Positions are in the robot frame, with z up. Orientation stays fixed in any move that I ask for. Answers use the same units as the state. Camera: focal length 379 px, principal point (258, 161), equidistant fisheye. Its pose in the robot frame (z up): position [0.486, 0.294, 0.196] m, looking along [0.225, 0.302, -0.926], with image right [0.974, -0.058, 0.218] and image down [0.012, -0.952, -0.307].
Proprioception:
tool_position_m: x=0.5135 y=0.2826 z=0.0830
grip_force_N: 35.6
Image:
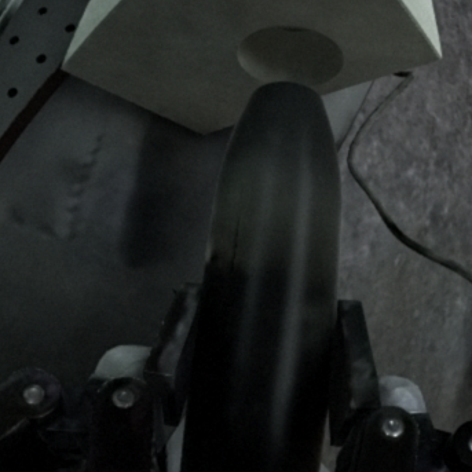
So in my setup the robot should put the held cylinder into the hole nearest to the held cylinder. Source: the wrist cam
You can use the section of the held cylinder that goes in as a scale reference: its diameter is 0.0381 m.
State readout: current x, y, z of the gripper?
x=0.5135 y=0.2826 z=0.0830
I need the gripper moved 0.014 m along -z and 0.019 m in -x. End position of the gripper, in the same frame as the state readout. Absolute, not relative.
x=0.4945 y=0.2826 z=0.0690
